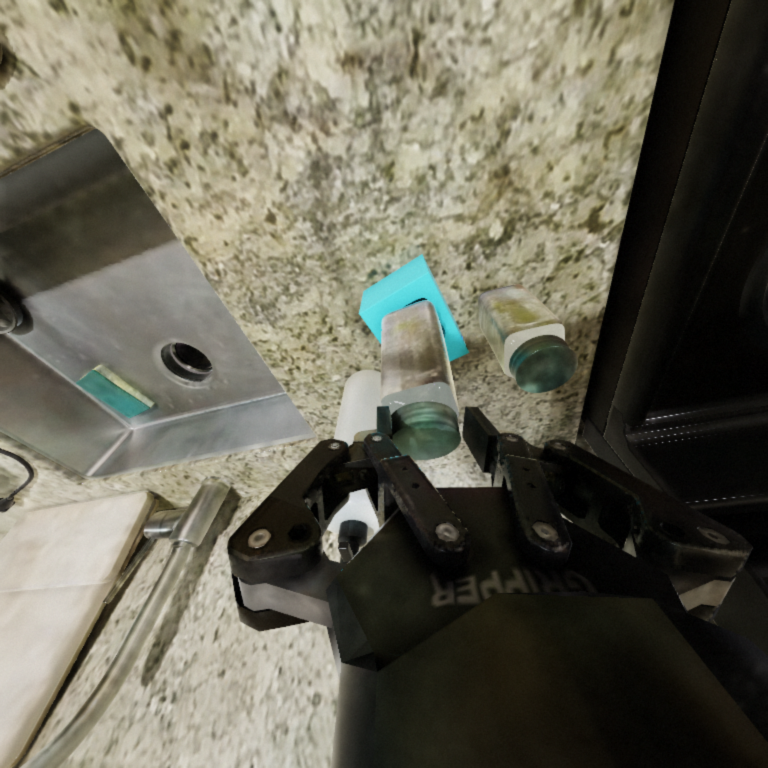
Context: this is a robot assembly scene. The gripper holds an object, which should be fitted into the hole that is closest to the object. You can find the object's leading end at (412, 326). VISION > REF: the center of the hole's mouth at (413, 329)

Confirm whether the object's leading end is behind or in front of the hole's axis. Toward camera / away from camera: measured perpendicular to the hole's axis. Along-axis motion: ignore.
In front
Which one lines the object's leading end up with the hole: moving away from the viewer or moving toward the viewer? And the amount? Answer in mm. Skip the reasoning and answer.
Away, 6.2 mm
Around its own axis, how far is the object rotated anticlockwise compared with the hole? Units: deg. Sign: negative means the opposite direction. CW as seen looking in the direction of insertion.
-9
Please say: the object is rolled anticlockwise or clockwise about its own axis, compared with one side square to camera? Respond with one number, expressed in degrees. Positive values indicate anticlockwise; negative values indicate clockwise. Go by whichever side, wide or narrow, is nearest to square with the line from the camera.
11
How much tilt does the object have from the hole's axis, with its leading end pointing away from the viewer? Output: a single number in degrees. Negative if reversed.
-9
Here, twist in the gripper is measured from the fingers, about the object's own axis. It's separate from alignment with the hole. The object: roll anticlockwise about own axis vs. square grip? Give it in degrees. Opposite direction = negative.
24
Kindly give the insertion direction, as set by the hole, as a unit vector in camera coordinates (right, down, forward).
[0.02, -0.63, 0.77]
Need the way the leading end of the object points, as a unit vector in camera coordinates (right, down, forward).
[-0.01, -0.74, 0.67]
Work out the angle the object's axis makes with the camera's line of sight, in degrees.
37°
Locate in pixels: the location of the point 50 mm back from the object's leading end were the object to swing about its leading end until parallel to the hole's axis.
(417, 358)
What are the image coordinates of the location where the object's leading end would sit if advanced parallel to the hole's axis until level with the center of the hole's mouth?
(412, 323)
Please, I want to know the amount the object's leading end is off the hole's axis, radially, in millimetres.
6.2 mm
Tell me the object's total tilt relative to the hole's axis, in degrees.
9°
